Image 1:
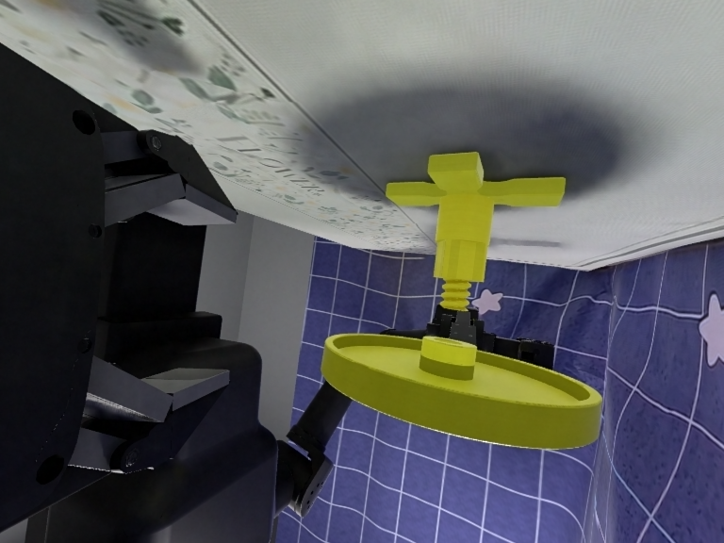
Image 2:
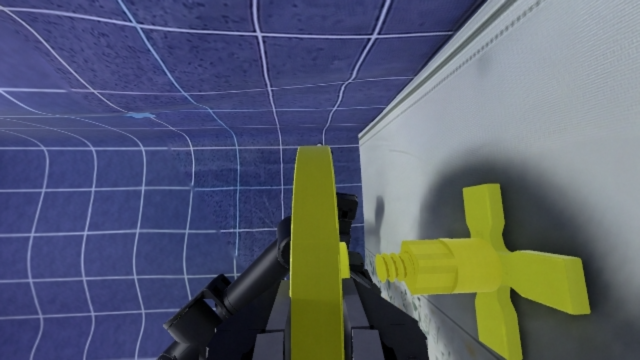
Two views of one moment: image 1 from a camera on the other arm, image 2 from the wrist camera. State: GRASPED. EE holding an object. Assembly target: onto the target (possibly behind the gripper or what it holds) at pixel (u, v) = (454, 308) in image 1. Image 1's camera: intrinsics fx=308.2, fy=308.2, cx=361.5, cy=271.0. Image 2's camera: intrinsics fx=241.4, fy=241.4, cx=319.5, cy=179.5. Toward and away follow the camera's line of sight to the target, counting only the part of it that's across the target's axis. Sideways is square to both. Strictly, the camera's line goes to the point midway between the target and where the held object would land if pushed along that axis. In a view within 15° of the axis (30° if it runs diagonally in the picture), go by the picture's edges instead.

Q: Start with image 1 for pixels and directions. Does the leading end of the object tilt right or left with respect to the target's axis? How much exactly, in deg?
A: 1° right
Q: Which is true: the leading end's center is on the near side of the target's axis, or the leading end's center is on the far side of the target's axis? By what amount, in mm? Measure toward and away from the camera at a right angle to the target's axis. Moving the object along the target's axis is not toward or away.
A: 2.3 mm to the near side
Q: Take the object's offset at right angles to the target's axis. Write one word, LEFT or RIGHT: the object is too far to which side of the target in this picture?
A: LEFT
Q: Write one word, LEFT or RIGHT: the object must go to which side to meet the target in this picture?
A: RIGHT
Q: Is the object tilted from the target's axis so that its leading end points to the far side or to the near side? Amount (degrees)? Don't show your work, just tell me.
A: 3° to the far side
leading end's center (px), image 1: [449, 341]
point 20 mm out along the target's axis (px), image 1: [451, 333]
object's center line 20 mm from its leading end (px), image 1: [446, 366]
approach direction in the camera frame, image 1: [0.12, -0.99, 0.02]
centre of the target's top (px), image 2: [379, 267]
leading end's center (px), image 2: [346, 269]
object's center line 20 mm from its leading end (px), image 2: [320, 269]
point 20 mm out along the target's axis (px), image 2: [354, 268]
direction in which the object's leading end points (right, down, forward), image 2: [1.00, -0.02, 0.02]
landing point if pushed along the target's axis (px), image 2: [378, 267]
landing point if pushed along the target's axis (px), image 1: [453, 308]
